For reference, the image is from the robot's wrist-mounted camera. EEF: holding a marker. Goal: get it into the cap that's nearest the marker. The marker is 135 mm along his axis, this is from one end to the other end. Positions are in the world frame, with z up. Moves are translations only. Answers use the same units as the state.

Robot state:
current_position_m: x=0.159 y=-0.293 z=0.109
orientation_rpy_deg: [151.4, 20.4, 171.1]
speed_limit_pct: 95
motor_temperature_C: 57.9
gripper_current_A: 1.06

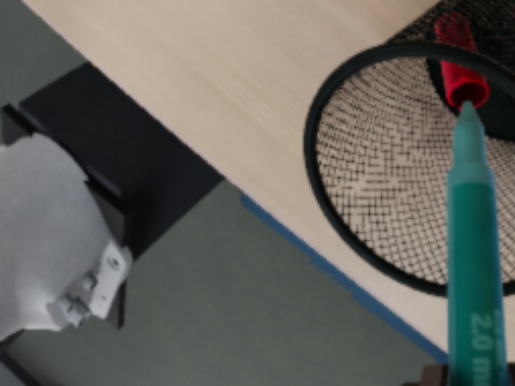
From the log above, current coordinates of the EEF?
x=0.159 y=-0.293 z=0.109
